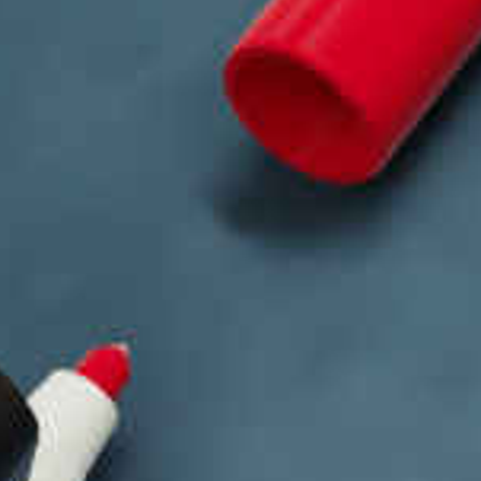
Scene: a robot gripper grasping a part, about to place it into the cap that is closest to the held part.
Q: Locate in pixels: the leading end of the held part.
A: (126, 344)

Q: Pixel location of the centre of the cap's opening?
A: (300, 116)

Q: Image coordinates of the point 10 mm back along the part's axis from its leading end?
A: (61, 428)

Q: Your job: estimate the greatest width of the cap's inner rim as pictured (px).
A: 161 px

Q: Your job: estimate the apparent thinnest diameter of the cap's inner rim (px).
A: 84 px

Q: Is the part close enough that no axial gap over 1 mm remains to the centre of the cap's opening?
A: no

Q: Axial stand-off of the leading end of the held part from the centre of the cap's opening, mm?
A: 27.3 mm

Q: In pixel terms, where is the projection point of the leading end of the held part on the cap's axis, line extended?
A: (127, 332)

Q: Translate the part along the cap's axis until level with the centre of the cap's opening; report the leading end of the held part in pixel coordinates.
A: (298, 128)
